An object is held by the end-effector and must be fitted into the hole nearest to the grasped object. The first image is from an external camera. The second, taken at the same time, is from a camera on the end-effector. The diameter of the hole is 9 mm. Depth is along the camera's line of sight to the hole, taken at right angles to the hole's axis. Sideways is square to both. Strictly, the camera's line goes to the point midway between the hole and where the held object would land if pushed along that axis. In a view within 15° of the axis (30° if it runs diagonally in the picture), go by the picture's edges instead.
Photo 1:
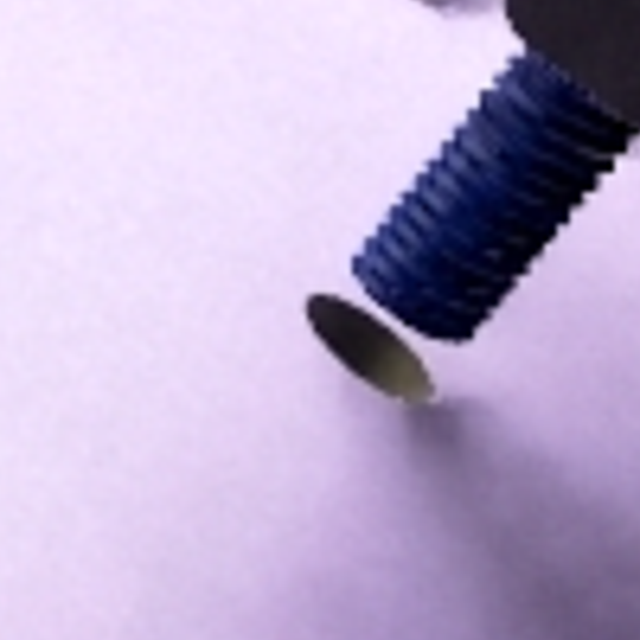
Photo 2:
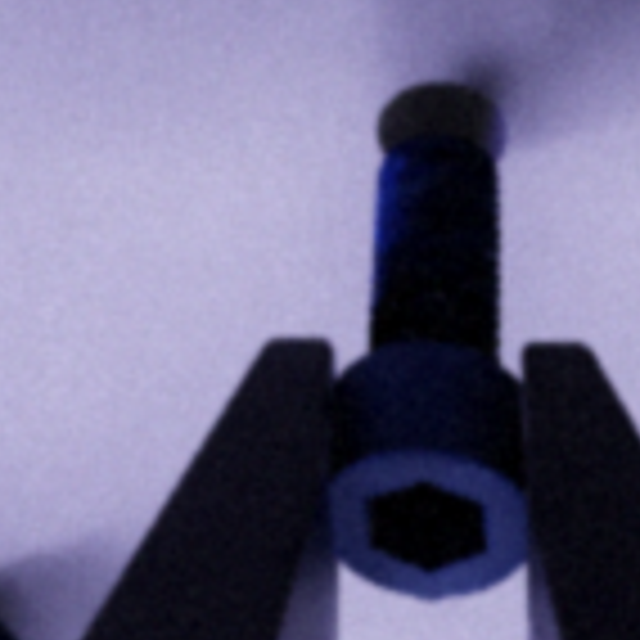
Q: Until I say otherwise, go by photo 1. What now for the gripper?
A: It's lined up and straight, so push it straight in.
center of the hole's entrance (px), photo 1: [370, 346]
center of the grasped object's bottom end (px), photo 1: [409, 299]
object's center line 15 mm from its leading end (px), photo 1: [564, 107]
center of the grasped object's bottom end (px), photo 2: [438, 173]
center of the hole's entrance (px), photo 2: [442, 134]
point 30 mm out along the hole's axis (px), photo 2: [427, 490]
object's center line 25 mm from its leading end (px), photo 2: [426, 476]
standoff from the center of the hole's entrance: 4 mm
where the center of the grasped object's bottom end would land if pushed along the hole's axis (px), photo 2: [439, 134]
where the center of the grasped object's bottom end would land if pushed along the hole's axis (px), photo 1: [371, 345]
